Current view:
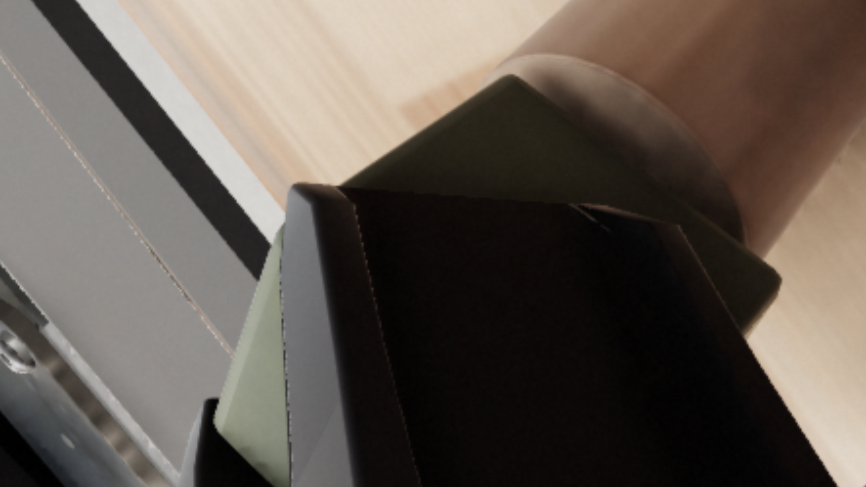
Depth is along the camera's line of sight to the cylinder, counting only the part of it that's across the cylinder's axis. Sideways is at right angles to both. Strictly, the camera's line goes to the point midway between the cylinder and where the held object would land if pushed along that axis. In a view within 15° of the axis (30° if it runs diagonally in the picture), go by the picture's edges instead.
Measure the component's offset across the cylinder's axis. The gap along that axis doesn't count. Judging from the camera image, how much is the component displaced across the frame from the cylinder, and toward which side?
3.5 mm toward the right
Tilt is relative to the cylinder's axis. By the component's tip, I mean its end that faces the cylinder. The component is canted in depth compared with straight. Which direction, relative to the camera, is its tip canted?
Away from the camera
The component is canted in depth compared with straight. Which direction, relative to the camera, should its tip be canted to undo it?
Toward the camera
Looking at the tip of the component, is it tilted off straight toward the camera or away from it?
Away
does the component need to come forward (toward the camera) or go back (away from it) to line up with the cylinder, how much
forward, 2.4 mm
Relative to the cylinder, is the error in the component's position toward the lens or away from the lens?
Away from the lens
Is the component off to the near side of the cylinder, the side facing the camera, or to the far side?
far
